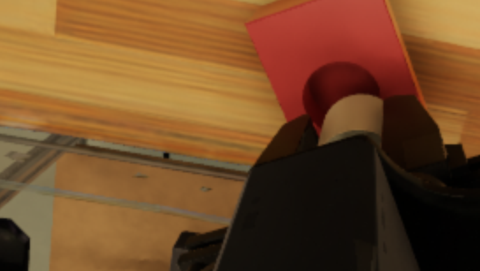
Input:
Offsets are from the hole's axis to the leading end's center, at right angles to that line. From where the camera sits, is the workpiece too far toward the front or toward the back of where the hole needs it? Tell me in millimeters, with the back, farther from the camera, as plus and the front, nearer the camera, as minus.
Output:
+3.8 mm

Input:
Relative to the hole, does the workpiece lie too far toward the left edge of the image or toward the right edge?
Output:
It lies too far toward the right edge.

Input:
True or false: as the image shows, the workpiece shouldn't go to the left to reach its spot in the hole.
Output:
False

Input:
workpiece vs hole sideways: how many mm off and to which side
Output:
8.7 mm, right
